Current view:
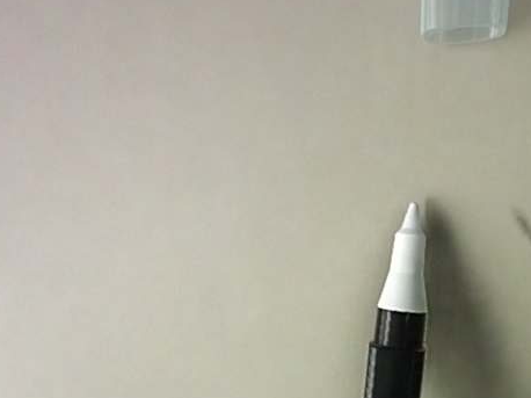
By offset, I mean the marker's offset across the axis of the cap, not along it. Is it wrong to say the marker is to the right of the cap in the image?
Yes

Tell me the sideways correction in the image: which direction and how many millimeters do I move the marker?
Right, 6.3 mm

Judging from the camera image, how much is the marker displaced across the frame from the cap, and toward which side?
6.3 mm toward the left

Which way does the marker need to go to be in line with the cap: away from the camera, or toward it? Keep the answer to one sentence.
It needs to go toward the camera.

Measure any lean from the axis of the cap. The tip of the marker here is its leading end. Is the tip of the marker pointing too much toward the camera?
No

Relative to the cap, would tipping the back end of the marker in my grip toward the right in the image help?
Yes
